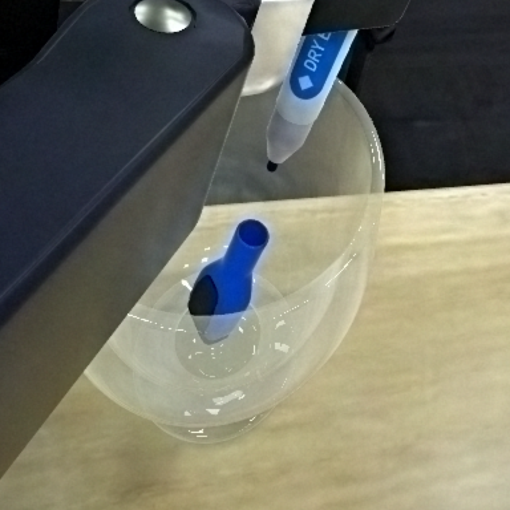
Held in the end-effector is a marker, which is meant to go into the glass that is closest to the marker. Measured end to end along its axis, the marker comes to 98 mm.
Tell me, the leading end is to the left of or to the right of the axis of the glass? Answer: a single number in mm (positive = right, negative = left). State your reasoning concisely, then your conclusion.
Leading end at (270, 169), glass at (224, 155)
Gap along the axis ≈ 1.7 mm
Pushed straight in, it lands at (270, 173)
Its miss has a component of 46.8 px right
Scale that way ≈ 4.3 px/mm
Offset = 46.8 / 4.3 = 10.9 mm
Final answer: 10.9
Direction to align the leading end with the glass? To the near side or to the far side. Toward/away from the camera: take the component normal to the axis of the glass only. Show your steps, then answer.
Leading end at (270, 169), glass at (224, 155)
Gap along the axis ≈ 1.7 mm
Pushed straight in, it lands at (270, 173)
Its miss has a component of 16.3 px to the near side
Scale that way ≈ 3.69 px/mm
Offset = 16.3 / 3.69 = 4.4 mm
Final answer: Far side
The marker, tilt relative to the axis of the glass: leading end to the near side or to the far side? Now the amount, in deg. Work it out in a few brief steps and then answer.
Leading end at (270, 169)
30 mm back along its center line: (308, 81)
If it were straight, that would be at (281, 87)
The difference has a component of 9.5 px to the far side
At about 3.81 px/mm, that's 9.5 / 3.81 = 2.5 mm
Its rear end leans asin(2.5 / 30) = 5° that way, so its leading end points to the near side
Final answer: 5 degrees to the near side
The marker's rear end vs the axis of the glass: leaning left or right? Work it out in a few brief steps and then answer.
Leading end at (270, 169)
30 mm back along its center line: (308, 81)
If it were straight, that would be at (281, 87)
The difference has a component of 27.0 px right
At about 4.95 px/mm, that's 27.0 / 4.95 = 5.5 mm
Its rear end leans asin(5.5 / 30) = 11° that way, so its leading end points left
Final answer: Right
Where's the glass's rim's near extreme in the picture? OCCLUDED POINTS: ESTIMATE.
(206, 315)
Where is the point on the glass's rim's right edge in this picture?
(372, 160)
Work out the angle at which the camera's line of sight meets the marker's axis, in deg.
39
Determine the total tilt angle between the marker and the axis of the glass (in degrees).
12
